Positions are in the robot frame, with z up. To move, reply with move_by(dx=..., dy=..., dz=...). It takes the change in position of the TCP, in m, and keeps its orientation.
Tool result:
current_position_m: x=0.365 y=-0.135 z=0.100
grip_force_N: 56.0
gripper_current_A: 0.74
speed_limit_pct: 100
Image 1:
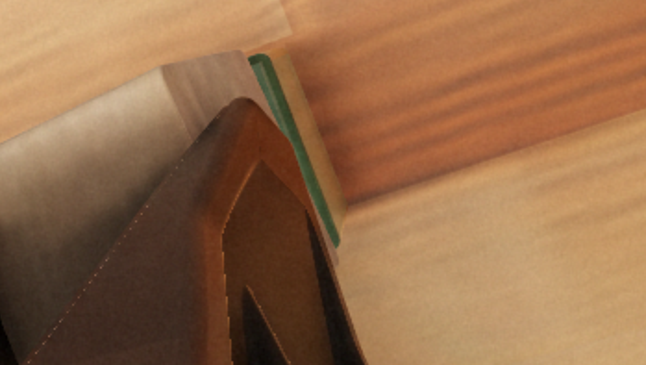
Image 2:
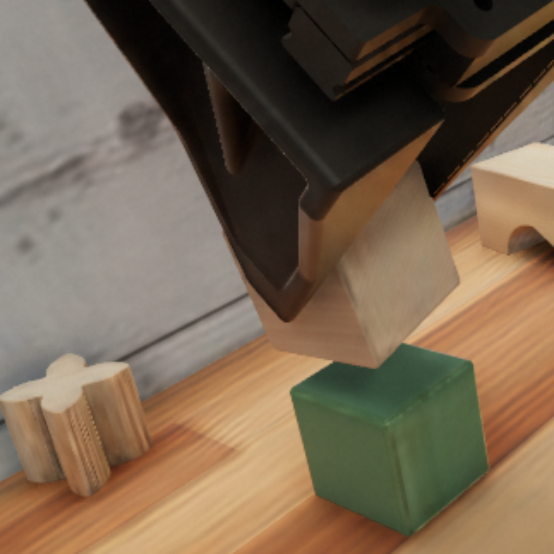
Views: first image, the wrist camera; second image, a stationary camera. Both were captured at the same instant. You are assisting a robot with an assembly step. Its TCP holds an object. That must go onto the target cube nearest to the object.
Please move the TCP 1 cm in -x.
move_by(dx=-0.010, dy=0.000, dz=0.000)
